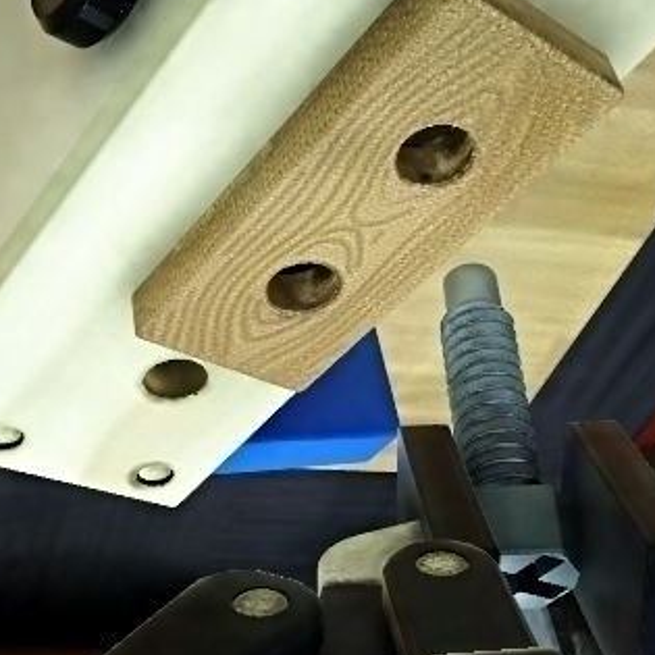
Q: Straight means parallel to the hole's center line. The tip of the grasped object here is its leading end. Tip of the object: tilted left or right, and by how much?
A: Right by 7°
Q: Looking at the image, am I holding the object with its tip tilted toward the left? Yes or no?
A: No
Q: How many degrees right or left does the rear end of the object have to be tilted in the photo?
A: 7° right.
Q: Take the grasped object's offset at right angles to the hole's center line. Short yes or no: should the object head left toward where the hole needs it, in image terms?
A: No
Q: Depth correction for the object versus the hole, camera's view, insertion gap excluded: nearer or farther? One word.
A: nearer
